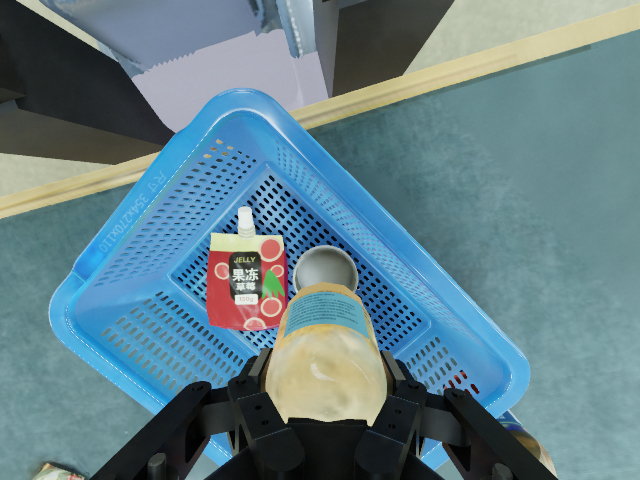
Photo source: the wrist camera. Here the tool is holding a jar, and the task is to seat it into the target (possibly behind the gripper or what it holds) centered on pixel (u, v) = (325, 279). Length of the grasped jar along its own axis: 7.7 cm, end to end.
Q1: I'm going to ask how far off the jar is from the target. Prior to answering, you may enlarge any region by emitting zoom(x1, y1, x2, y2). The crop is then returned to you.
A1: zoom(210, 190, 470, 450)
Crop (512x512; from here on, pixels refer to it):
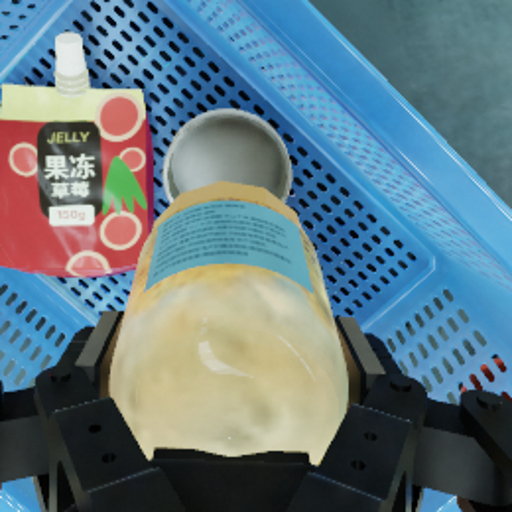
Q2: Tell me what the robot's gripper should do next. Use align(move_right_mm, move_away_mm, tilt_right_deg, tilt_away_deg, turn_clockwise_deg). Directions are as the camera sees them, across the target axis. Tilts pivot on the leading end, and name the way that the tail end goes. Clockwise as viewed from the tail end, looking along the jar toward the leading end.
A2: align(-0.1, -3.7, 0, -8, 0)
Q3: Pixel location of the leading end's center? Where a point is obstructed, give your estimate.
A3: [228, 252]
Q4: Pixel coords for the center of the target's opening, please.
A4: [227, 176]
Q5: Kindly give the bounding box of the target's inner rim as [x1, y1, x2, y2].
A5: [167, 118, 286, 232]
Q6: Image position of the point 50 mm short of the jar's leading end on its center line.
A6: [228, 350]
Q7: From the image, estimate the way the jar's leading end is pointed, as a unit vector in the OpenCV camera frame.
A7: [0.02, -0.32, 0.95]
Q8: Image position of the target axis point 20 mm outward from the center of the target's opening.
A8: [227, 189]
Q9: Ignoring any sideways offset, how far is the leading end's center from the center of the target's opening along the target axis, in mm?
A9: Unclear from this far: roughly 57 to 87 mm. A closer look would settle it.
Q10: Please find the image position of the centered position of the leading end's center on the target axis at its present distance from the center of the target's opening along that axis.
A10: [227, 244]
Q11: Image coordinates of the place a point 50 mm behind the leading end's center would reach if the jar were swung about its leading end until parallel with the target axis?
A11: [228, 331]
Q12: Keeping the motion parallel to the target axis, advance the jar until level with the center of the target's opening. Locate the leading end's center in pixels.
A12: [227, 183]
